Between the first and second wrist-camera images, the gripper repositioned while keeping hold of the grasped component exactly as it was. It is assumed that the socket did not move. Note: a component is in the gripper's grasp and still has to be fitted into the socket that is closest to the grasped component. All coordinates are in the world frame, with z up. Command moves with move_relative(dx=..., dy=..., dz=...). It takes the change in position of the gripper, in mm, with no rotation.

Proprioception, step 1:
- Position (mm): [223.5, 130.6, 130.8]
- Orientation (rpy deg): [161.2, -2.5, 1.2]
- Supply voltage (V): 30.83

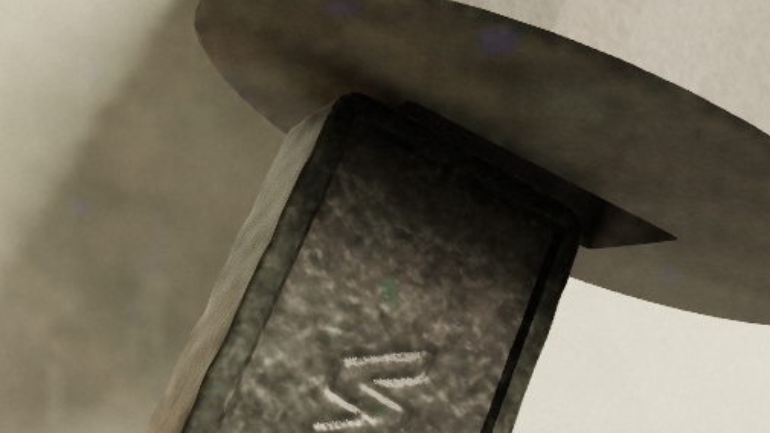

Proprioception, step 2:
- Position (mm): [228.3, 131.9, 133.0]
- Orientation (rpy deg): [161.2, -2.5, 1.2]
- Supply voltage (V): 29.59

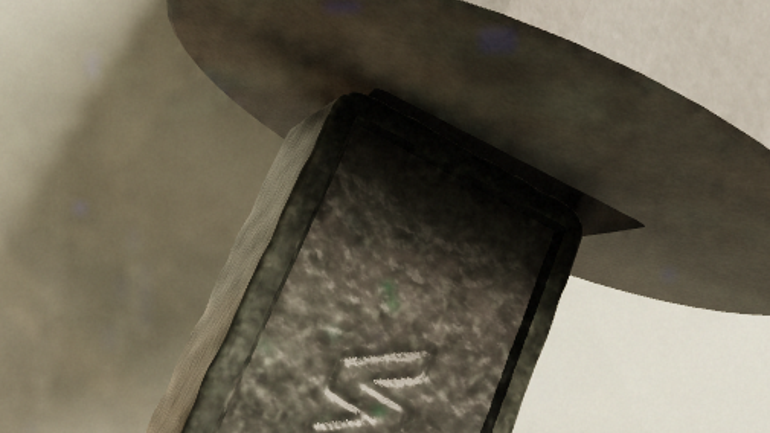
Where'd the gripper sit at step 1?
[223.5, 130.6, 130.8]
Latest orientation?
[161.2, -2.5, 1.2]
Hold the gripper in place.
move_relative(dx=0.0, dy=0.0, dz=0.0)
